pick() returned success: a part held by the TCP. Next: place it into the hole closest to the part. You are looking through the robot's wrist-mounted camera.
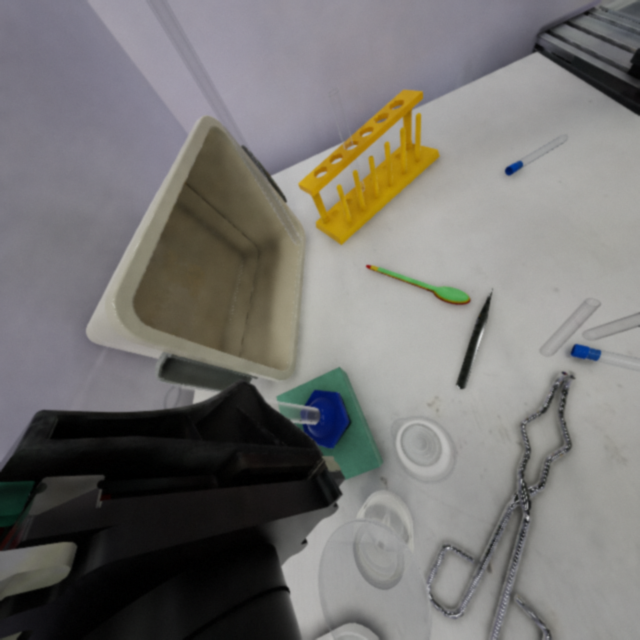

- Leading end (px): (324, 417)
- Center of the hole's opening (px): (324, 417)
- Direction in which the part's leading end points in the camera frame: [0.58, 0.38, 0.72]
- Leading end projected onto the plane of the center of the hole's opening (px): (330, 417)
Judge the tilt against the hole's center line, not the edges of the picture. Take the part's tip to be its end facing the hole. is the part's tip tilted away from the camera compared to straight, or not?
no
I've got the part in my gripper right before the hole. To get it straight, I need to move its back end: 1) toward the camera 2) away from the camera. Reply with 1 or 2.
1
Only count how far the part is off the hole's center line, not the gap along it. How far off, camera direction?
6.3 mm too close to the camera.
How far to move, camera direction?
6.3 mm away from the camera.
